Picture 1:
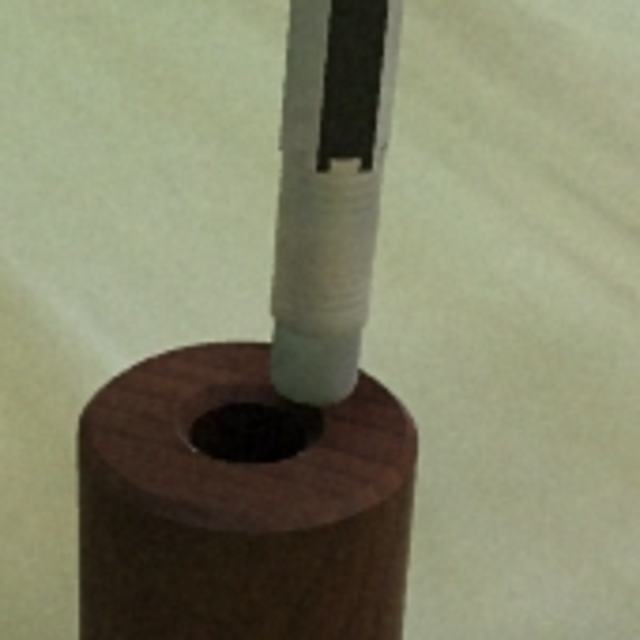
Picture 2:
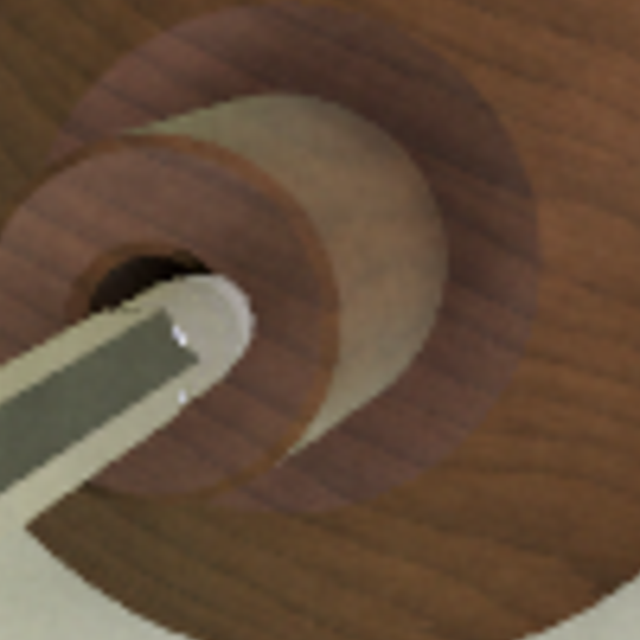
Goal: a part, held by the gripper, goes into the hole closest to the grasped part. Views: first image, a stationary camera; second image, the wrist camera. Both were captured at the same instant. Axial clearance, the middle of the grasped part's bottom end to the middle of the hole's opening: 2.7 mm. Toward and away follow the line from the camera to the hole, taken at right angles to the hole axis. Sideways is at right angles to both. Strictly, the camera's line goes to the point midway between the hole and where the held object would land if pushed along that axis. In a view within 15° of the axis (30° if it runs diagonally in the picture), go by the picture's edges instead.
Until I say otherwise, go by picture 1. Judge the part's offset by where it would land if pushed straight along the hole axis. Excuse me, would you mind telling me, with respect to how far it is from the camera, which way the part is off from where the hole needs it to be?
Too far from the camera

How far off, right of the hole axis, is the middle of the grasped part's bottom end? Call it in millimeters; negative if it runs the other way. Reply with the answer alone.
4.7

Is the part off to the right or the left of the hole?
It's off to the right.

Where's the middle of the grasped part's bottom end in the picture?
[312, 387]

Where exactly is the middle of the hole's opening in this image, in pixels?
[249, 421]

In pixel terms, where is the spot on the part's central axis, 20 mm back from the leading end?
[334, 149]

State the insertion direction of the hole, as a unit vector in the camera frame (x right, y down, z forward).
[-0.05, 0.85, 0.52]

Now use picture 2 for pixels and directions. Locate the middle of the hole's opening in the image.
[146, 323]

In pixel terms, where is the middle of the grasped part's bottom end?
[206, 321]

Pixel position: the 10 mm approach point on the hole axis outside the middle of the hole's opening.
[106, 342]

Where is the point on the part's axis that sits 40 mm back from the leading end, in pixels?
[52, 417]

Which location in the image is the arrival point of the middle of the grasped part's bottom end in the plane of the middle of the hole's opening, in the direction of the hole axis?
[216, 316]

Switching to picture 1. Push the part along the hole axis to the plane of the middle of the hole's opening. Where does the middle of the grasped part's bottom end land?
[311, 416]

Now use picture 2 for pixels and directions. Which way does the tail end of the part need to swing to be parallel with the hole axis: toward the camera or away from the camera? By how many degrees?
away, 1°

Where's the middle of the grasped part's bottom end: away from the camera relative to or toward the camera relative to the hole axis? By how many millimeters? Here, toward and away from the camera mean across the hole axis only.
toward, 4.5 mm

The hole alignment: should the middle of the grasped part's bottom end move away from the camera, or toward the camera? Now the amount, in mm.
away, 4.5 mm
